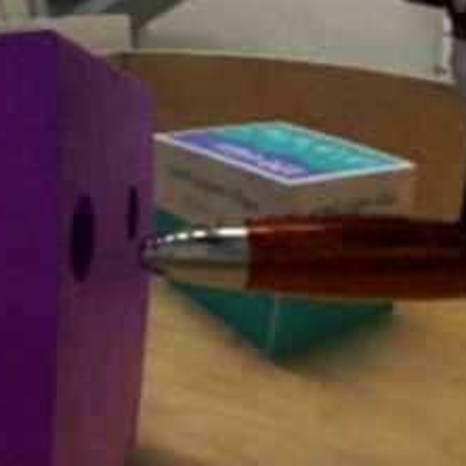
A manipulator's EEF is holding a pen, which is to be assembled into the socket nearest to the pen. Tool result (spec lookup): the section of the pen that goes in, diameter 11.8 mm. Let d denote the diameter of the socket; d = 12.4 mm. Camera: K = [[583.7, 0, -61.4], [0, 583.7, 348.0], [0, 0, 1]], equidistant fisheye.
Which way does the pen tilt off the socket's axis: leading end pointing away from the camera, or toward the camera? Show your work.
If it were straight, the pen would be seen about 80° from end-on
It's seen about 93° from end-on
Its back end leans 93 - 80 = 13° away from the camera, so its leading end points toward the camera
Answer: toward
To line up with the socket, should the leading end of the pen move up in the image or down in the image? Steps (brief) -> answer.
Leading end at (138, 254), socket at (83, 238)
Gap along the axis ≈ 7.0 mm
Pushed straight in, it lands at (90, 250)
Its miss has a component of 11.0 px down in the image
Scale that way ≈ 7.08 px/mm
Offset = 11.0 / 7.08 = 1.6 mm
Answer: up
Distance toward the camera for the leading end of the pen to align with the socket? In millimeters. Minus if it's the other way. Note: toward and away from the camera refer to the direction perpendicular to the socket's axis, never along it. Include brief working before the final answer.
Leading end at (138, 254), socket at (83, 238)
Gap along the axis ≈ 7.0 mm
Pushed straight in, it lands at (90, 250)
Its miss has a component of 8.0 px away from the camera
Scale that way ≈ 1.86 px/mm
Offset = 8.0 / 1.86 = 4.3 mm
Answer: 4.3
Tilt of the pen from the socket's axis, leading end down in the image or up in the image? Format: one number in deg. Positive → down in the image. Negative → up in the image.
6
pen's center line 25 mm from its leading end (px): (305, 255)
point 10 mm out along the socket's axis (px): (154, 244)
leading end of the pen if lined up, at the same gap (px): (133, 242)
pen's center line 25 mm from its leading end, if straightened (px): (313, 274)
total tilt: 14 degrees
